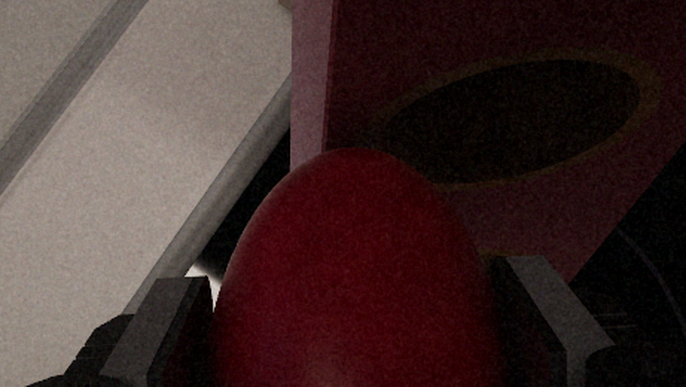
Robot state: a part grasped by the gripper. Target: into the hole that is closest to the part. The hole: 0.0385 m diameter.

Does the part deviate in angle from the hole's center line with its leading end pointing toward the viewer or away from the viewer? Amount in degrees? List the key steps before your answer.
If it were straight, the part would be seen about 66° from end-on
It's seen about 65° from end-on
Its back end leans 66 - 65 = 1° toward the viewer, so its leading end points away from the viewer
=> 1° away

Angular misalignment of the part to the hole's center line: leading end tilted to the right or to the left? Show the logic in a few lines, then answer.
Leading end at (353, 155)
30 mm back along its center line: (356, 366)
If it were straight, that would be at (390, 364)
The difference has a component of 33.5 px to the left
At about 7.74 px/mm, that's 33.5 / 7.74 = 4.3 mm
Its back end leans asin(4.3 / 30) = 8° that way, so its leading end points to the right
=> Right

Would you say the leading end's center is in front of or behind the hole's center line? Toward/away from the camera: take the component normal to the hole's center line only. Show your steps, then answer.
Leading end at (353, 155), hole at (505, 128)
Gap along the axis ≈ 2.0 mm
Pushed straight in, it lands at (351, 142)
Its miss has a component of 19.0 px toward the viewer
Scale that way ≈ 2.88 px/mm
Offset = 19.0 / 2.88 = 6.6 mm
=> In front
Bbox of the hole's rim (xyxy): [375, 59, 640, 183]
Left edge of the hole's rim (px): (376, 156)
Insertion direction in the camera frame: [-0.13, -0.88, 0.45]
